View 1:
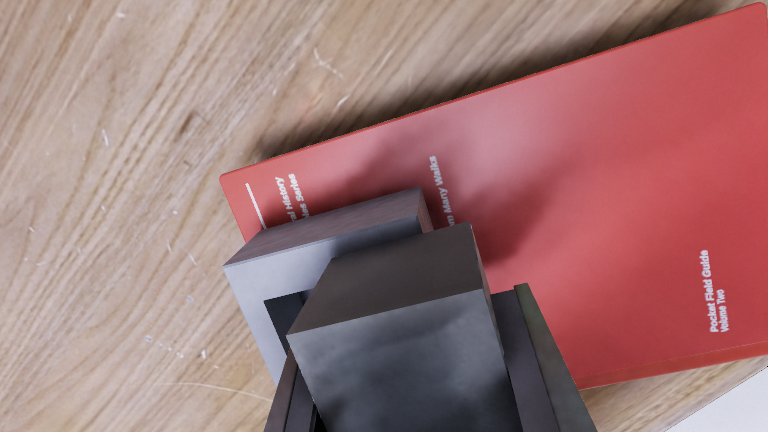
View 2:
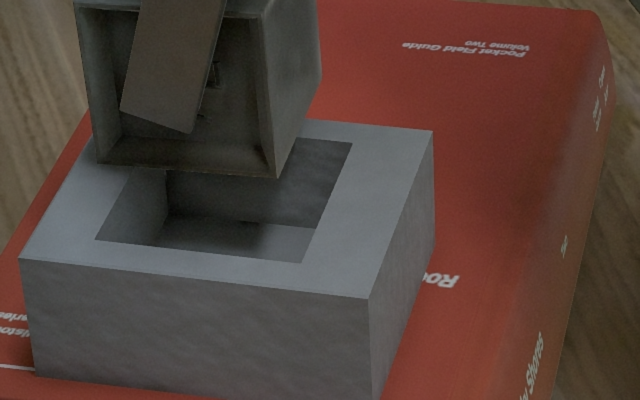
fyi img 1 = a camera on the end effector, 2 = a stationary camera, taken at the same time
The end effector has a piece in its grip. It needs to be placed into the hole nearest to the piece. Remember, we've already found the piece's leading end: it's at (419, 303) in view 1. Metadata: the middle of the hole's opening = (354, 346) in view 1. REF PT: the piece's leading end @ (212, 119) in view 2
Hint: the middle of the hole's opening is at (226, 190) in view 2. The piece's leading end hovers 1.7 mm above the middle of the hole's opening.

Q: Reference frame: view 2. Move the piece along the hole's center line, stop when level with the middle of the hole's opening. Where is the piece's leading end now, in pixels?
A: (212, 124)
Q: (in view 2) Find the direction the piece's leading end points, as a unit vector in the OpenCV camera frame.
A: [0.07, 0.82, 0.58]
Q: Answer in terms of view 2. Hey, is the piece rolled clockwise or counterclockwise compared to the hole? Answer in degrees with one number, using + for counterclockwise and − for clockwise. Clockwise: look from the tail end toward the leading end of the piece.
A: +1
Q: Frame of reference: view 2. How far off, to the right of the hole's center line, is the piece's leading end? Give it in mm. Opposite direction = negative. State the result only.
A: -2.4
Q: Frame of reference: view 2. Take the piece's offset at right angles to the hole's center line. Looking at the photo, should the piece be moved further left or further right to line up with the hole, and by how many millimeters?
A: Further right, 2.4 mm
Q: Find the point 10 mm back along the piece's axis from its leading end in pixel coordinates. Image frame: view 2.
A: (209, 91)
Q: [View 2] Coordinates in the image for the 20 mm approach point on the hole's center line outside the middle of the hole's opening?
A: (221, 130)
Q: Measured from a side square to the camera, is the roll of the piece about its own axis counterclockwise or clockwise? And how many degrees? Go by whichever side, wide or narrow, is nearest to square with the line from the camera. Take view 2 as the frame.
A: 19° clockwise
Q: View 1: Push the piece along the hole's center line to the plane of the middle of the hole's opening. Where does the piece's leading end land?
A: (419, 301)
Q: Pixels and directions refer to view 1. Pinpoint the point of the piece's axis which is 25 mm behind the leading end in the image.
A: (416, 339)
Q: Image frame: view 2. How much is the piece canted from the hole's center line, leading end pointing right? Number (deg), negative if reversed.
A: +1
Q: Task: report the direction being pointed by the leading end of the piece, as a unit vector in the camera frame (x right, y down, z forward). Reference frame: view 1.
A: [0.12, -0.30, 0.95]
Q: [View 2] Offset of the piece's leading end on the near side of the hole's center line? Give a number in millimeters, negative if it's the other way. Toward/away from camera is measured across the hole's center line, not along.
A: -34.5
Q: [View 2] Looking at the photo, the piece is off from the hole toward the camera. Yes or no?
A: No
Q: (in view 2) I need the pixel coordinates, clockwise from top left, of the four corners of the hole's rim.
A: (159, 123), (353, 142), (301, 263), (93, 239)
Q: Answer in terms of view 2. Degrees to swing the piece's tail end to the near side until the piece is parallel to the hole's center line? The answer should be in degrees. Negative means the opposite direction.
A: 0
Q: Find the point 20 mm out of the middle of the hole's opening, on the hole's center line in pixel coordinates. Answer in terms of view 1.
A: (345, 378)
